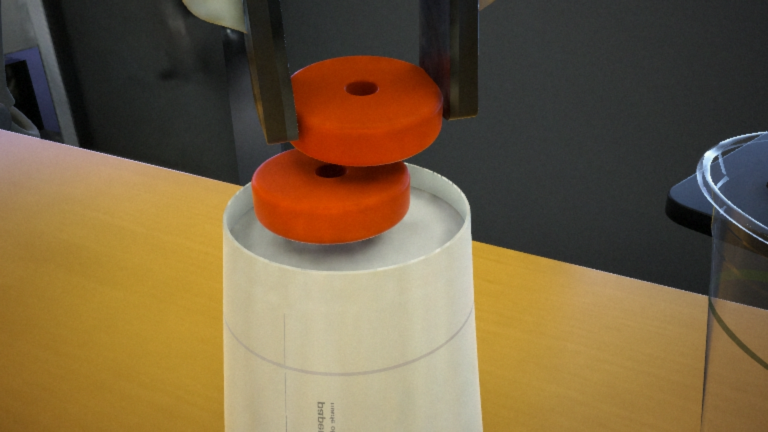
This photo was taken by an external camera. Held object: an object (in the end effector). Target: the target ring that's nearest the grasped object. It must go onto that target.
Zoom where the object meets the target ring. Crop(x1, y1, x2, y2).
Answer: crop(160, 0, 540, 380)
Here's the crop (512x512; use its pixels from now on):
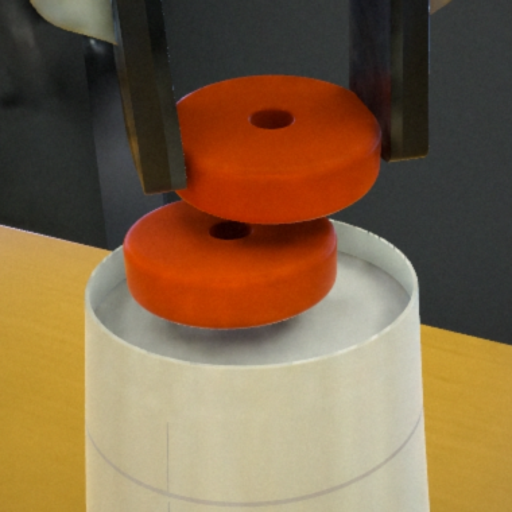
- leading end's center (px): (272, 168)
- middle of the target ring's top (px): (230, 229)
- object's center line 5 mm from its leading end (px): (272, 143)
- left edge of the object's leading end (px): (165, 172)
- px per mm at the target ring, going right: 5.7
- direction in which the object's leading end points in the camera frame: [0.00, 0.79, 0.62]
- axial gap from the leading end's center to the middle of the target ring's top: 9 mm
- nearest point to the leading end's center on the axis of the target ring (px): (228, 181)
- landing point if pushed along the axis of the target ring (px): (273, 215)
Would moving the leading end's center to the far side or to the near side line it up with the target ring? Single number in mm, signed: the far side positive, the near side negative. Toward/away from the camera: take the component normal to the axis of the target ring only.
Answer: -5
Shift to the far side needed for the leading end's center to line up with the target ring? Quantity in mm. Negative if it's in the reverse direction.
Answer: -5
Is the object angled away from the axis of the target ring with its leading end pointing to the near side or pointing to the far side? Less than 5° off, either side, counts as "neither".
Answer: far side
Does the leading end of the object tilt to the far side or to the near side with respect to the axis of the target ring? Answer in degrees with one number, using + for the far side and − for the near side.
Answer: 10
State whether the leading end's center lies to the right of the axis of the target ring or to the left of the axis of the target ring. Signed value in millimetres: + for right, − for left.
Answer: 8
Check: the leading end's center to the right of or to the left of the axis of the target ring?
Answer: right
